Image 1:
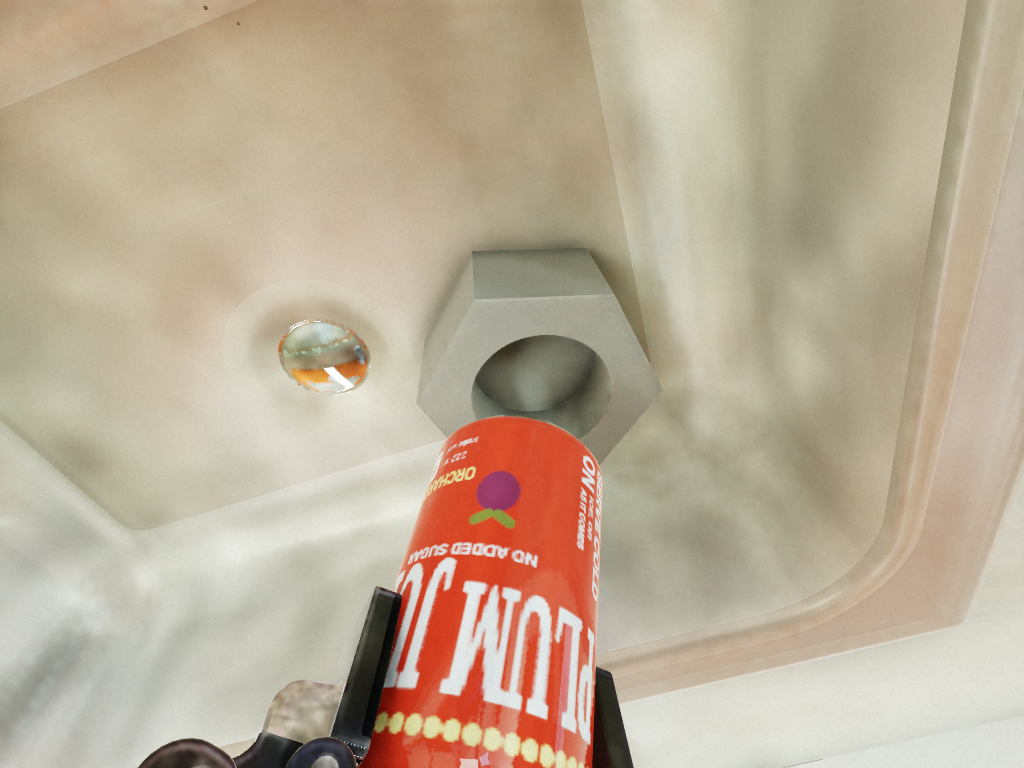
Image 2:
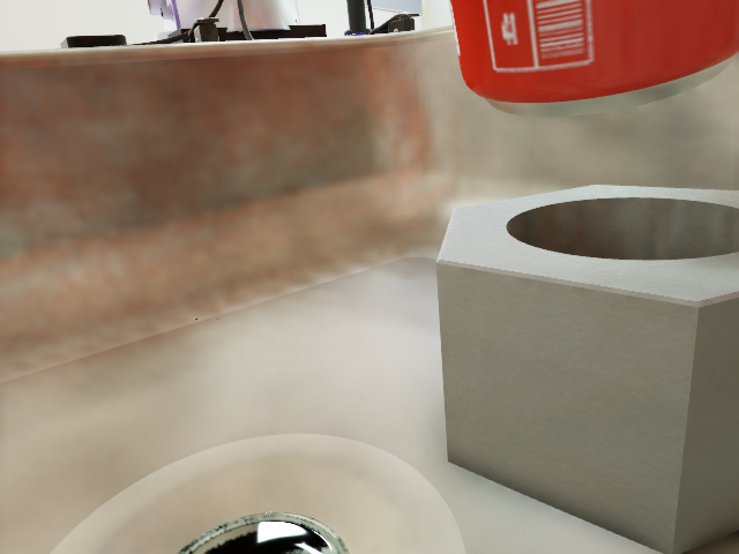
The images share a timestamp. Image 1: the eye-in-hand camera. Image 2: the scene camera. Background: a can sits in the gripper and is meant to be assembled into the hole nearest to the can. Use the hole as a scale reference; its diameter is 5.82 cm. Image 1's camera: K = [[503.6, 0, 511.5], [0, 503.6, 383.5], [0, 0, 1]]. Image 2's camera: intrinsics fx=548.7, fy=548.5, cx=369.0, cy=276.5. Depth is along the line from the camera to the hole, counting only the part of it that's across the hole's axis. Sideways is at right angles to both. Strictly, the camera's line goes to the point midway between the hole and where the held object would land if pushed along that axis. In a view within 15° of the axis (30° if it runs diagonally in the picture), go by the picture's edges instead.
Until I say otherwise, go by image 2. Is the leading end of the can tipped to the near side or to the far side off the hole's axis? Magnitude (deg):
far side, 16°
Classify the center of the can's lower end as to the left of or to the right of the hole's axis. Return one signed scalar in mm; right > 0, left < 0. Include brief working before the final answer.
Leading end at [600, 74], hole at [628, 222]
Gap along the axis ≈ 35.1 mm
Pushed straight in, it lands at [593, 232]
Its miss has a component of 34.6 px left
Scale that way ≈ 4.55 px/mm
Offset = 34.6 / 4.55 = 7.6 mm
Answer: -7.6
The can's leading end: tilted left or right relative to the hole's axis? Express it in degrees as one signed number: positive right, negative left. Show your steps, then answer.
Leading end at [600, 74]
10 mm back along its center line: [597, 25]
If it were straight, that would be at [601, 23]
The difference has a component of 3.7 px left
At about 5.28 px/mm, that's 3.7 / 5.28 = 0.7 mm
Its back end leans asin(0.7 / 10) = 4° that way, so its leading end points right
Answer: 4
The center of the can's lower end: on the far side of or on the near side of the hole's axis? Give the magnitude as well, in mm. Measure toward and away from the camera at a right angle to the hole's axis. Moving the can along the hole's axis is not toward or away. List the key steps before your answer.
Image 2: leading end at [600, 74], hole at [628, 222]
Image 1: leading end at [521, 460], hole at [541, 397]
Let g be the gap along the axis, d the offset away from image 2's camera, and s the offset to the right in image 2
s ≈ -7.6 mm
In image 2 it looks 31.6 mm out along the axis: 0.97 g + 0.25 d + 0.01 s = 31.6
In image 1 it looks -11.8 mm across the axis (right is positive): 0.79 d + 0.61 s = -11.8
Solving: g = 35.0 mm, d = -9.1 mm
Answer: near side, 9.1 mm
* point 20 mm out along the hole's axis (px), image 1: [548, 427]
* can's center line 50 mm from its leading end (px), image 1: [496, 599]
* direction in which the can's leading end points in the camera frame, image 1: [0.16, -0.68, 0.72]
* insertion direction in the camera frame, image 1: [-0.08, -0.55, 0.83]
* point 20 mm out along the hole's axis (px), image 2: [633, 139]
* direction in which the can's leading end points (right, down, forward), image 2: [0.27, 0.81, 0.52]
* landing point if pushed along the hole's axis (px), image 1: [513, 402]
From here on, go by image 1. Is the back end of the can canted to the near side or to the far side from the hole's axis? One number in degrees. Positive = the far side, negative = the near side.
8
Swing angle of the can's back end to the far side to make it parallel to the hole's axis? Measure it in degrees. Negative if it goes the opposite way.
-8
